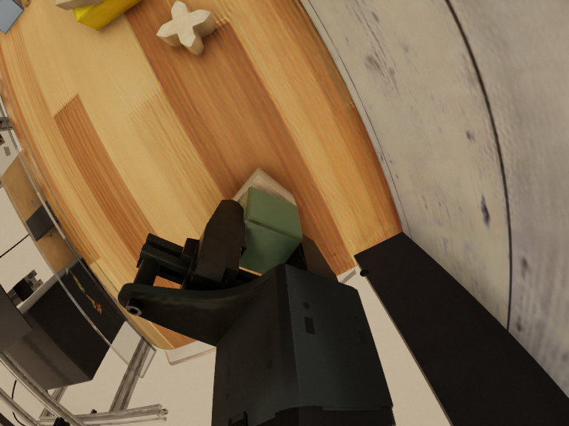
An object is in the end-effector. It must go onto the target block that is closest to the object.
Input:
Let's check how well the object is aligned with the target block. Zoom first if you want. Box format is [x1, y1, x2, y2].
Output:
[200, 150, 320, 270]
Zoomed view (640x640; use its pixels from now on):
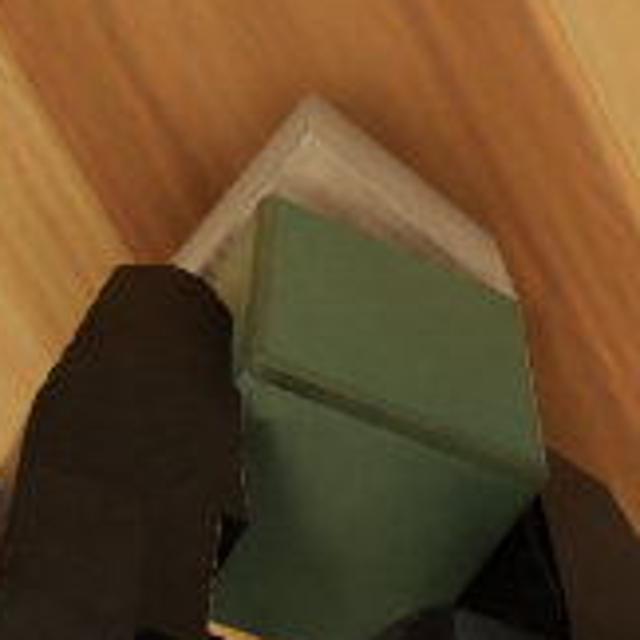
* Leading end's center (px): (330, 352)
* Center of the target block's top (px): (329, 323)
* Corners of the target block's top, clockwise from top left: (307, 131), (524, 307), (351, 499), (137, 338)
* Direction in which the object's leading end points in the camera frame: [-0.06, -0.57, 0.82]
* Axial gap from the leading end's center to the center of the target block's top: 8 mm
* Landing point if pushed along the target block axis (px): (330, 326)
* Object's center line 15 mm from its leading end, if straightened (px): (329, 404)
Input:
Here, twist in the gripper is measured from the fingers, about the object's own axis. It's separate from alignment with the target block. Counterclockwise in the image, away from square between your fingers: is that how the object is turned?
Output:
Yes
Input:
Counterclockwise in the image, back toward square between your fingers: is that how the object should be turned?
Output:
No
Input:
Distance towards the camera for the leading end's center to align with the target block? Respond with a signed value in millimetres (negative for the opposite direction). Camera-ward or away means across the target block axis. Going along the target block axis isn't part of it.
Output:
0
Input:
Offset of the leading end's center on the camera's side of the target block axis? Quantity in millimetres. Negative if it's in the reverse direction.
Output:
0
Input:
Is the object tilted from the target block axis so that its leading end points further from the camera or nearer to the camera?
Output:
Nearer
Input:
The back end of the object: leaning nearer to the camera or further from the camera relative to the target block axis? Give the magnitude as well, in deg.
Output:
Further, 16°
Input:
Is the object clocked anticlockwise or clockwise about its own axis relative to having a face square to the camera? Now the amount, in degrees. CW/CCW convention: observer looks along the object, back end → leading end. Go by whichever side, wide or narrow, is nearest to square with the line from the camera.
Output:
Clockwise, 26°
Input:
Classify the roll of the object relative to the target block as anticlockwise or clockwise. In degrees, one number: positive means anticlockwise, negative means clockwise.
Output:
13
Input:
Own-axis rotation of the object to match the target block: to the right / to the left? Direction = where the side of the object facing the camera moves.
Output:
Right
